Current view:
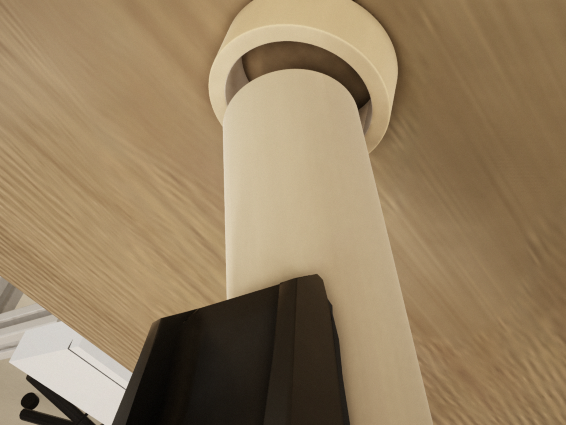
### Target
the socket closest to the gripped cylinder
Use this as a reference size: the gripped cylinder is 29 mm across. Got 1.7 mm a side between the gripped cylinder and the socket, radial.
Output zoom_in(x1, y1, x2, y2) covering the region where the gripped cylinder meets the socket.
zoom_in(90, 20, 410, 340)
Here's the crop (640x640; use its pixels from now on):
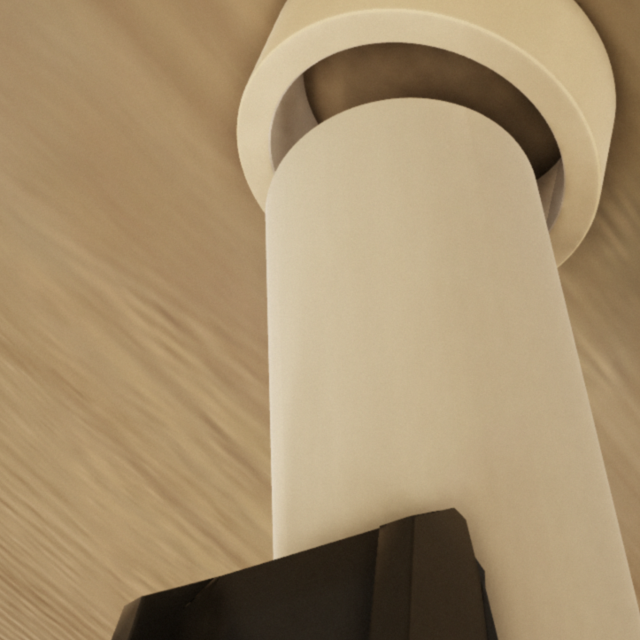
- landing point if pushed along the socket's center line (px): (414, 172)
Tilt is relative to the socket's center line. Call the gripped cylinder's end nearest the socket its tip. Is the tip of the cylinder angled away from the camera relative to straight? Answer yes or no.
yes
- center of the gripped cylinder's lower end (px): (401, 210)
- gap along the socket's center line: 7 mm
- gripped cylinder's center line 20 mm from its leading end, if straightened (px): (358, 345)
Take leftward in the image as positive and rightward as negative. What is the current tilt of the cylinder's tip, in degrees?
16°
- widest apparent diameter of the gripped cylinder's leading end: 273 px
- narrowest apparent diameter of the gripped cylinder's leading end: 211 px
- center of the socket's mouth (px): (414, 172)
